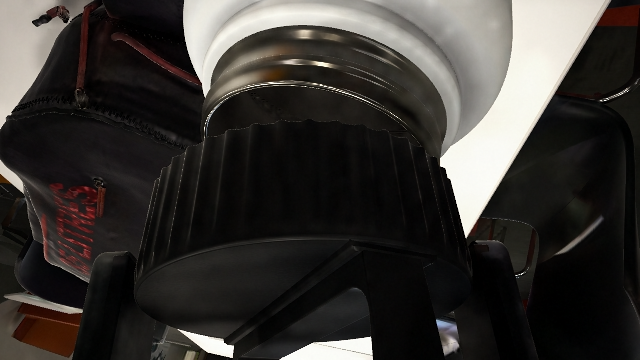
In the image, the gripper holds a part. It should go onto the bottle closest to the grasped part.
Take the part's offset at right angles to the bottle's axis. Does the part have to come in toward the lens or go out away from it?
in

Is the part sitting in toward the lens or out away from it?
out

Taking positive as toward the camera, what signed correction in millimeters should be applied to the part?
+3 mm

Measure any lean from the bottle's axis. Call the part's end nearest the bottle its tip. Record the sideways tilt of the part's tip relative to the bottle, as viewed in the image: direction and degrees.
Left, 14°

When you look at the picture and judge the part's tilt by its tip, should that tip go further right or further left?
The tip should go further right.

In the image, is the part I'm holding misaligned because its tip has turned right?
No

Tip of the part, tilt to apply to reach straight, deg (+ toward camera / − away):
3°
